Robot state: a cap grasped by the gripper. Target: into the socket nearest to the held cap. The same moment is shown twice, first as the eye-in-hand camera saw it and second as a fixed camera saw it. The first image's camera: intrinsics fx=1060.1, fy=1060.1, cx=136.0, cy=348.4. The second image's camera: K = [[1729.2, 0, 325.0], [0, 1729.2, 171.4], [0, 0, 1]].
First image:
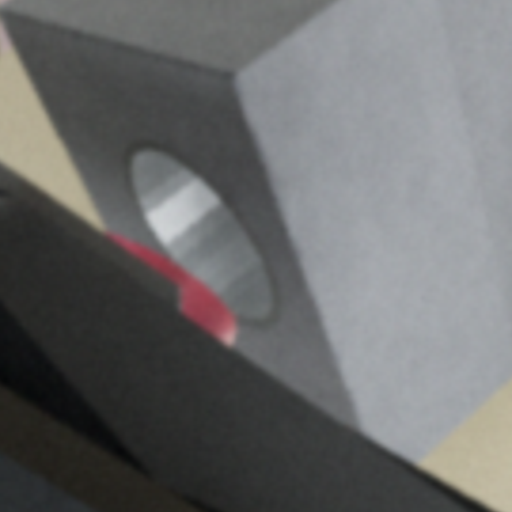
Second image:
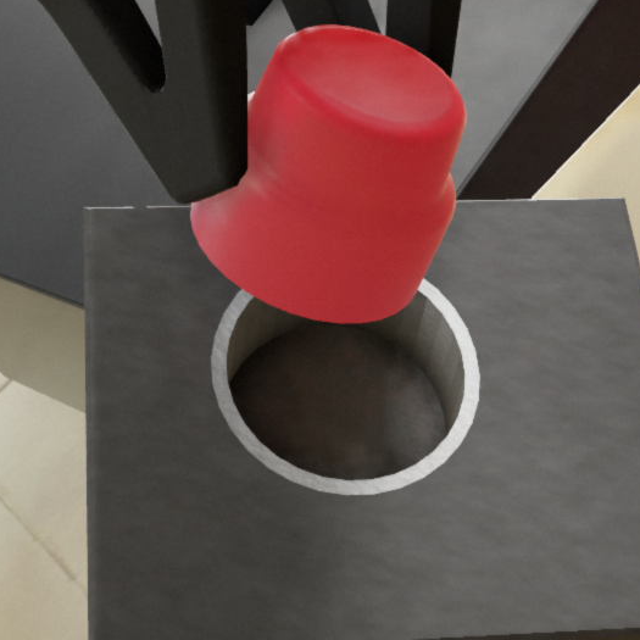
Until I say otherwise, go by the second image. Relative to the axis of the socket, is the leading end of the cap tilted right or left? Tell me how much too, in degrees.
left, 11 degrees

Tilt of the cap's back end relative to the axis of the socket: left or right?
right

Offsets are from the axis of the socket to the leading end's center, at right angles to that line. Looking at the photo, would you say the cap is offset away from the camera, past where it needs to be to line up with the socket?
Yes

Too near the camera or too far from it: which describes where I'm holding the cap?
Too far from it.

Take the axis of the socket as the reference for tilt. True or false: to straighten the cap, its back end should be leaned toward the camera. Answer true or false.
true

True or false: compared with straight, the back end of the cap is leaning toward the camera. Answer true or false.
false

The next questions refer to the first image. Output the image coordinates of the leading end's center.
(137, 286)

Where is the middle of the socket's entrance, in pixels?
(199, 237)

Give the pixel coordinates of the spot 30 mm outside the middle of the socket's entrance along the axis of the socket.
(63, 342)

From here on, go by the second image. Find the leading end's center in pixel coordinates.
(305, 244)

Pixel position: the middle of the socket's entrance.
(346, 367)

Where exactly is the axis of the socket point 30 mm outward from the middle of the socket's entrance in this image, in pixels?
(370, 253)

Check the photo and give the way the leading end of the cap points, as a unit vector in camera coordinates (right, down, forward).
[-0.32, 0.77, 0.55]

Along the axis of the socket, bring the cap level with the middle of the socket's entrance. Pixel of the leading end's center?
(294, 310)

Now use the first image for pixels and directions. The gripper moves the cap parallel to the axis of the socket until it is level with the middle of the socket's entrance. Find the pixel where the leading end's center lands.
(220, 221)

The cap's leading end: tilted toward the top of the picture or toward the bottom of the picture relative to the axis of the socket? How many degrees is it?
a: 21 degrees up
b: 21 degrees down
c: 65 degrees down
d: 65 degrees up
a

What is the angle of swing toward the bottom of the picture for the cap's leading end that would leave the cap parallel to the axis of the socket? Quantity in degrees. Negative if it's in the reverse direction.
21
